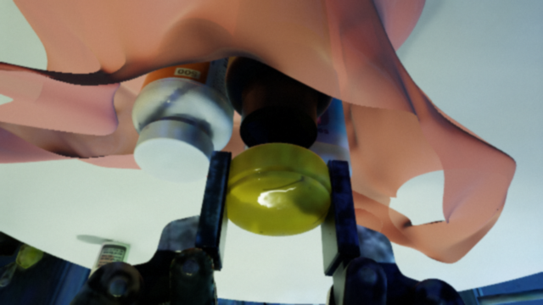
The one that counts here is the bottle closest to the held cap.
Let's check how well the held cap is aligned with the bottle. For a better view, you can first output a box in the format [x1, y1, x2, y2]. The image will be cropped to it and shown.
[170, 80, 360, 270]
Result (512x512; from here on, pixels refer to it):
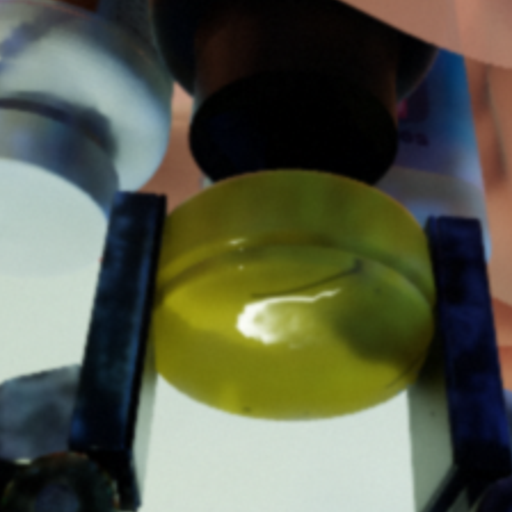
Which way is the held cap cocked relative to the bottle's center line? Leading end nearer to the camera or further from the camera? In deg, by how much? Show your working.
If it were straight, the held cap would be seen about 57° from end-on
It's seen about 52° from end-on
Its tail end leans 57 - 52 = 5° nearer to the camera, so its leading end points further from the camera
Final answer: 5 deg further
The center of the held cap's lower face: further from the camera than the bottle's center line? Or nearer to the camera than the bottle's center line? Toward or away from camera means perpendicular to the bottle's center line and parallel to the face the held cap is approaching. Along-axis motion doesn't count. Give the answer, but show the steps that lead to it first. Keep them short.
Leading end at (290,266), bottle at (292,145)
Gap along the axis ≈ 17.3 mm
Pushed straight on, it lands at (293,174)
Its miss has a component of 28.7 px further from the camera
Scale that way ≈ 4.19 px/mm
Offset = 28.7 / 4.19 = 6.8 mm
Final answer: further
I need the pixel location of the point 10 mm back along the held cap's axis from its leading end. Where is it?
(289,323)
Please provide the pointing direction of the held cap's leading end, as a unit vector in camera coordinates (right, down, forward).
[0.02, -0.73, 0.68]
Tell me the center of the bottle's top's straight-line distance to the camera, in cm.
13.5 cm
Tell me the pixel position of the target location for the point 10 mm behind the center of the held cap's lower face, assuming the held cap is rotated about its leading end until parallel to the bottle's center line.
(288,326)
